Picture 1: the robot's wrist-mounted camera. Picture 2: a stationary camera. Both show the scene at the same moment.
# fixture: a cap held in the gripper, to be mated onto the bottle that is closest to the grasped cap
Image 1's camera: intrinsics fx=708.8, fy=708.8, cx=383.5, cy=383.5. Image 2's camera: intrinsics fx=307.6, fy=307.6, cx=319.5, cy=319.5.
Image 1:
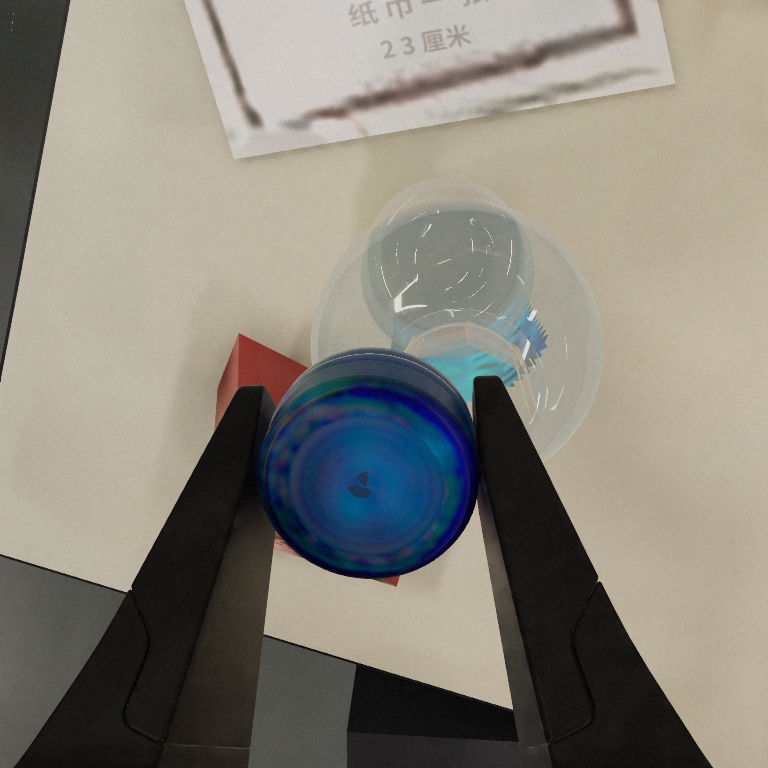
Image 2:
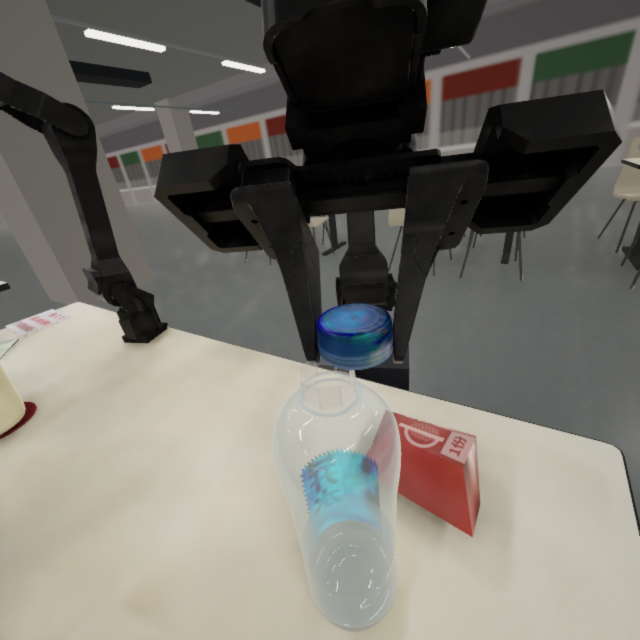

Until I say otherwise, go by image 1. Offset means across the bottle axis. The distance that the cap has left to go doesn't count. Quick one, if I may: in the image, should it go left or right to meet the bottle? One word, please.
right

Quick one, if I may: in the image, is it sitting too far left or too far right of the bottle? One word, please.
left

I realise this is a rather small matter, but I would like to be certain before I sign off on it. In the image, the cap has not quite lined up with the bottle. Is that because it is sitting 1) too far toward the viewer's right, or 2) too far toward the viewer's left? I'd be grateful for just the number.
2

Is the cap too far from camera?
Yes

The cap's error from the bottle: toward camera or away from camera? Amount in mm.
Away from camera, 1 mm.

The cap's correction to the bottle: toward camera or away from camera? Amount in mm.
Toward camera, 1 mm.
